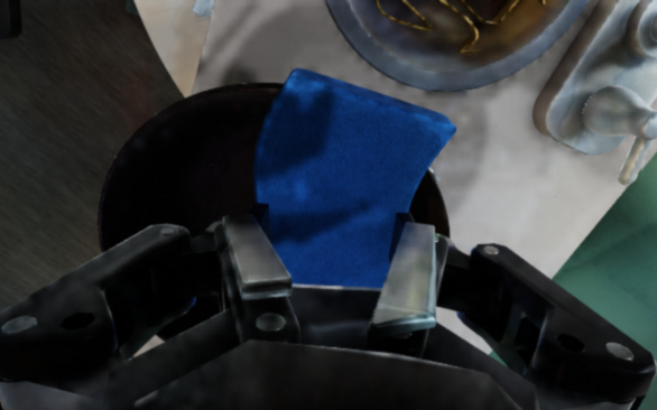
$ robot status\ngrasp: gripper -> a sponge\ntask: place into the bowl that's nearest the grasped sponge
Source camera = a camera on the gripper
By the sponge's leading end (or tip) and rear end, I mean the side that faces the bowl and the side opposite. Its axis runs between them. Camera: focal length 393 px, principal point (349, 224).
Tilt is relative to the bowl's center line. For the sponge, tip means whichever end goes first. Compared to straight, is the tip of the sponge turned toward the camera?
Yes
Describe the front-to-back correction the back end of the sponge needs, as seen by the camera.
Leaning toward the camera
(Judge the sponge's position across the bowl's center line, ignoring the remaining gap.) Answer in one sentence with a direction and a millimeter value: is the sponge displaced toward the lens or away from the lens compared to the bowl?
It is displaced 34.7 mm toward the lens.
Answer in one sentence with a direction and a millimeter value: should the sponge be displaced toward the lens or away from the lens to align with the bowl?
It should be displaced 34.7 mm away from the lens.
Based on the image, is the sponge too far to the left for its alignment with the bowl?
No
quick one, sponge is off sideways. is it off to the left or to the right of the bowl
to the right
